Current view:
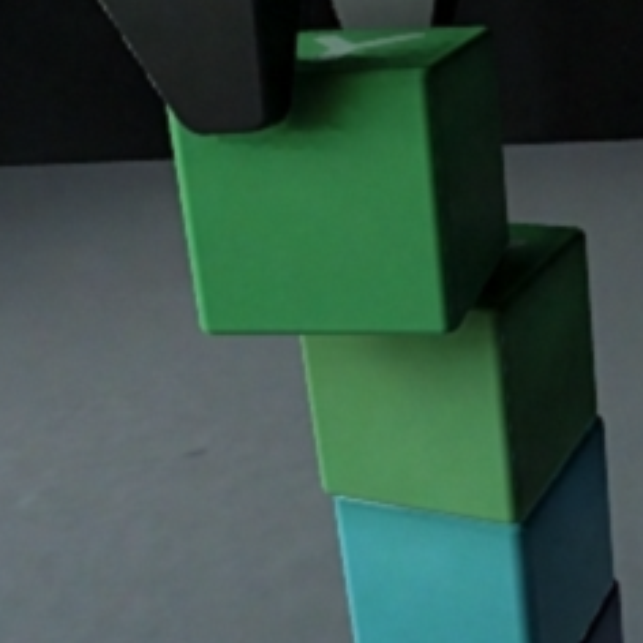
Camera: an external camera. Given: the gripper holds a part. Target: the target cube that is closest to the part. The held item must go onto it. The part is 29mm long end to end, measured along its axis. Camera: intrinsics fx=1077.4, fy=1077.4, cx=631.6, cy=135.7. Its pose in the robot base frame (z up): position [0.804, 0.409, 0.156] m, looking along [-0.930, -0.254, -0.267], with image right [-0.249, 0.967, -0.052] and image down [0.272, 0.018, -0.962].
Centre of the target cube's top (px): (447, 256)
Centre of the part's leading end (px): (369, 287)
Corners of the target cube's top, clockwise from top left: (286, 291), (406, 212), (589, 224), (500, 312)
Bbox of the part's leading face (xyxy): [195, 244, 512, 338]
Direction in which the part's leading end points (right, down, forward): [0.04, 0.97, 0.24]
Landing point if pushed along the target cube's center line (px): (370, 298)
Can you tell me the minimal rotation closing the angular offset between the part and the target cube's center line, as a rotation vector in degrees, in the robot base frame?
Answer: [0, 1, 0]
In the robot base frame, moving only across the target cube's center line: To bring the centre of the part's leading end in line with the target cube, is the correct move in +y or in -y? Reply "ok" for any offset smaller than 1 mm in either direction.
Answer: +y
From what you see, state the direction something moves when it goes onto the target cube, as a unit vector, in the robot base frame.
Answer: [0.00, 0.00, -1.00]
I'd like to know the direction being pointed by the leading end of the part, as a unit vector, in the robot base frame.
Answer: [0.03, 0.00, -1.00]
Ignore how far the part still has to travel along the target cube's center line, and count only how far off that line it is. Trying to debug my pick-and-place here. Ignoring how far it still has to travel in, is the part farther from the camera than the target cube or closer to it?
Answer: Closer
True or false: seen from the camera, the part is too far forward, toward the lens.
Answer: True
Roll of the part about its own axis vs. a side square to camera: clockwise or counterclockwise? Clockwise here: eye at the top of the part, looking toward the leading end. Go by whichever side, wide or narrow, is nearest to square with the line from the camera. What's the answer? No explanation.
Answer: Clockwise
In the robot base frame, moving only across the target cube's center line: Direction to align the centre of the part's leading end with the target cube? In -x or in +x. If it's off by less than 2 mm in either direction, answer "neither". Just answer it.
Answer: -x
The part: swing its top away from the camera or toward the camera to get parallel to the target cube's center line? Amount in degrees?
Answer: Toward, 1.2 degrees
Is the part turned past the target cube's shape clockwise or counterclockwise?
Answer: counterclockwise
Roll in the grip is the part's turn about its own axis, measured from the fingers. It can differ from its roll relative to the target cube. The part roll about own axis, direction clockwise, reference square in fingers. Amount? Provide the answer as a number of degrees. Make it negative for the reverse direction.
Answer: -13.0
